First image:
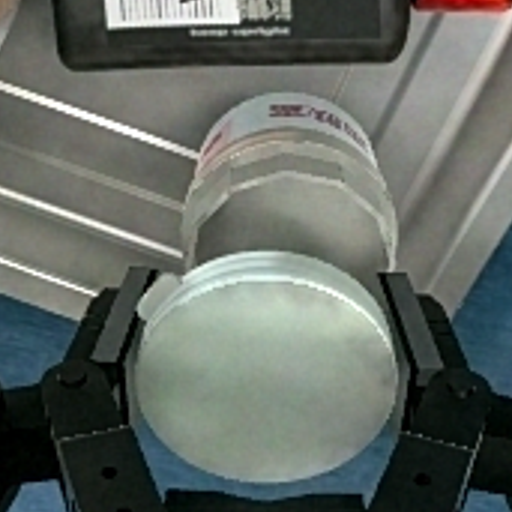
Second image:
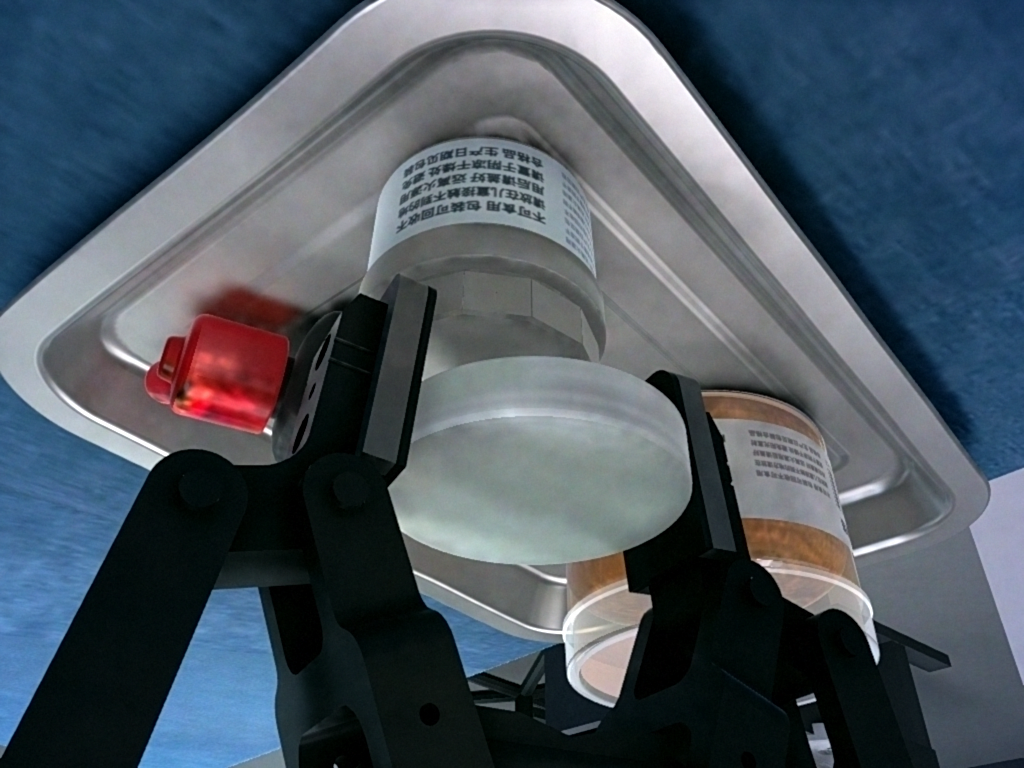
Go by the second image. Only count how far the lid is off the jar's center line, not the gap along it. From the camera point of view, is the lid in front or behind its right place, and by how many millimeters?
In front, 8.0 mm
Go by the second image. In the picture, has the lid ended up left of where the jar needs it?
No
